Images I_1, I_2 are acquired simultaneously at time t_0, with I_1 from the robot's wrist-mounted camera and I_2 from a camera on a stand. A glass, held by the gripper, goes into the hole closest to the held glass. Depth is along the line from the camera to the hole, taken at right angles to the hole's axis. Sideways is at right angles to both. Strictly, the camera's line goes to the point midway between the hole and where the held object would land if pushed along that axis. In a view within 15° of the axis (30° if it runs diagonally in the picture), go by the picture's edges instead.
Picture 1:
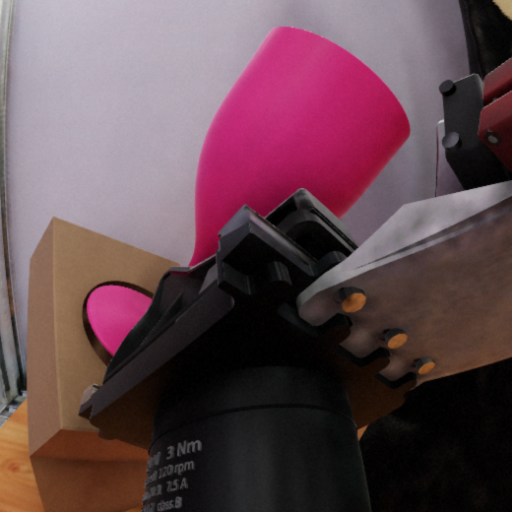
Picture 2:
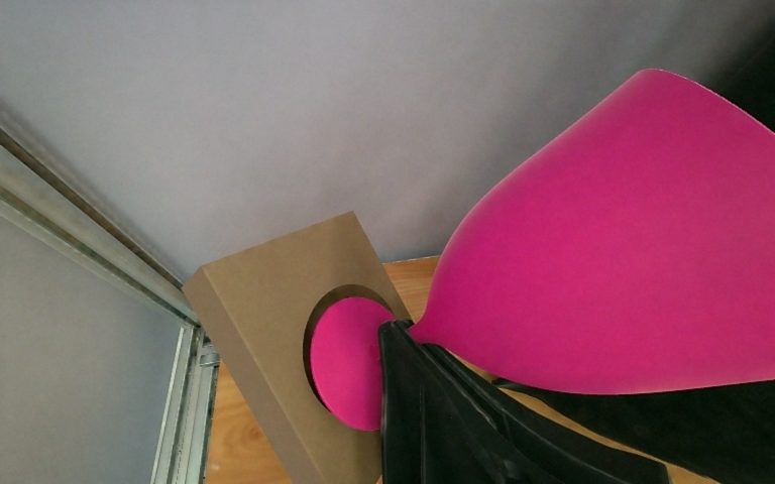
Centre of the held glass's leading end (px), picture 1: (145, 333)
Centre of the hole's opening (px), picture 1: (143, 333)
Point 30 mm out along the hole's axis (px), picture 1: (173, 302)
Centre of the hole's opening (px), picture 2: (360, 345)
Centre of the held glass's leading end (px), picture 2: (366, 356)
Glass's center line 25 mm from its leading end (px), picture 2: (392, 344)
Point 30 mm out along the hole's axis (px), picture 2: (393, 339)
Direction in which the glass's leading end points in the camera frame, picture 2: [-0.63, 0.50, 0.59]
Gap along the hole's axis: 6.0 mm
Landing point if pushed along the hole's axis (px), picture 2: (360, 357)
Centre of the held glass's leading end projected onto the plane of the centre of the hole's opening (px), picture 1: (139, 339)
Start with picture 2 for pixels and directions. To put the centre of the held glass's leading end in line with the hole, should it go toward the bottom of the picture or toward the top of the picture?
Up
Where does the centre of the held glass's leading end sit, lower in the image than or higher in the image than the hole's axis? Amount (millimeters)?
Lower, 6.8 mm
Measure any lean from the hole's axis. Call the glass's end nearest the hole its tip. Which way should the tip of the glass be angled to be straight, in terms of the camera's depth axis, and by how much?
Toward the camera, 2°
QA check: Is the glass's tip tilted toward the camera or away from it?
The tip is tilted 2° away from the camera.
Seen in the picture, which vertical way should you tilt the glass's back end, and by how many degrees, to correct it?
Down, 9°
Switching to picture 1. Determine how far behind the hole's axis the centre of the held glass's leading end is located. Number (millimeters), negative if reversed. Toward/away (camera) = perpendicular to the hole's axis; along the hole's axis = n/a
-6.8
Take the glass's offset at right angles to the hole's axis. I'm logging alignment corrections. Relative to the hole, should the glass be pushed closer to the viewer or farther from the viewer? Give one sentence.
It should be pushed farther from the viewer.
